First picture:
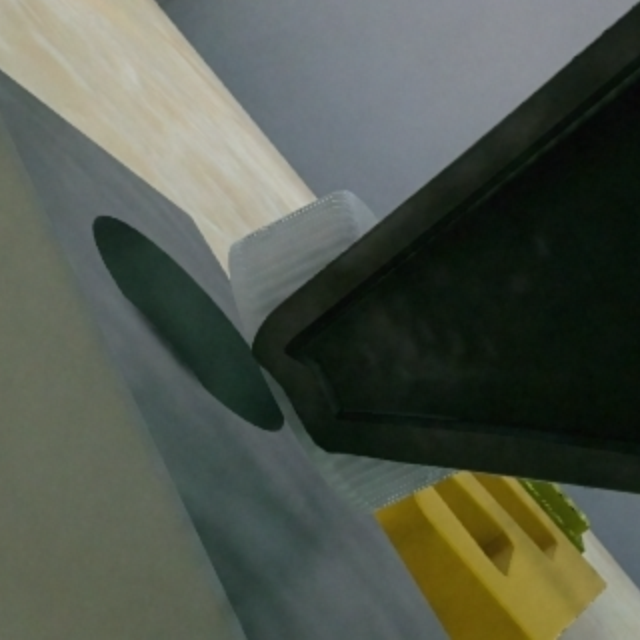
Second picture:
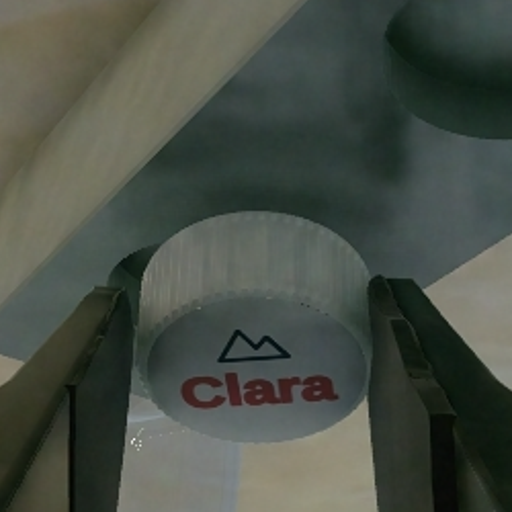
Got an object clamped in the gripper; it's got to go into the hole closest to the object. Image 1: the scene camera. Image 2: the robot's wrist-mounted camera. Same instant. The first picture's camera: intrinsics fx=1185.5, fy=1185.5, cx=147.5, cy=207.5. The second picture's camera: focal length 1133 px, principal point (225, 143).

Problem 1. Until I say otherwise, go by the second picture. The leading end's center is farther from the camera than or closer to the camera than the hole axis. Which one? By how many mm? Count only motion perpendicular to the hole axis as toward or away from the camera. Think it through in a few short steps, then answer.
The second picture: leading end at (256, 297), hole at (213, 295)
The first picture: leading end at (304, 373), hole at (190, 319)
Let g be the gap along the axis, d the offset away from the second picture's camera, and s the offset to the right in the second picture
s ≈ 6.0 mm
In the second picture it looks -0.2 mm out along the axis: 0.87 g + 0.5 d - 0.01 s = -0.2
In the first picture it looks 11.9 mm across the axis (down is positive): -0.98 d - 0.19 s = 11.9
Solving: g = 7.5 mm, d = -13.3 mm
Answer: Closer, 13.3 mm

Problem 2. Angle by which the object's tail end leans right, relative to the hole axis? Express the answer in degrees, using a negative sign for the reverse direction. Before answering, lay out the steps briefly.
Leading end at (256, 297)
10 mm back along its center line: (256, 355)
If it were straight, that would be at (254, 365)
The difference has a component of 1.0 px right
At about 7.9 px/mm, that's 1.0 / 7.9 = 0.1 mm
Its tail end leans asin(0.1 / 10) = 1° that way, so its leading end points left
Answer: +1

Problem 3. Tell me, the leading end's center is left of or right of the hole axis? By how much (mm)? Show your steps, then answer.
Leading end at (256, 297), hole at (213, 295)
Gap along the axis ≈ 7.5 mm
Pushed straight in, it lands at (257, 249)
Its miss has a component of 42.7 px right
Scale that way ≈ 7.07 px/mm
Offset = 42.7 / 7.07 = 6.0 mm
Answer: Right, 6.0 mm

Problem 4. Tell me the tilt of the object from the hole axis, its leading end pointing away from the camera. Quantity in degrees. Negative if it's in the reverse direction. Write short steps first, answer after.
If it were straight, the object would be seen about 60° from end-on
It's seen about 46° from end-on
Its tail end leans 60 - 46 = 14° closer to the camera, so its leading end points farther from the camera
Answer: +14
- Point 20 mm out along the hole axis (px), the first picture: (324, 201)
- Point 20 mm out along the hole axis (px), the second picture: (206, 425)
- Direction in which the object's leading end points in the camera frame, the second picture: [0.02, -0.62, 0.78]
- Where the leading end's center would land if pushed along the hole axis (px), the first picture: (250, 418)

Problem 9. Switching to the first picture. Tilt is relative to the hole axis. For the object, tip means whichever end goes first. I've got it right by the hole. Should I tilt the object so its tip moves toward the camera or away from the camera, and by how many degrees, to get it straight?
Tip toward the camera, 3°
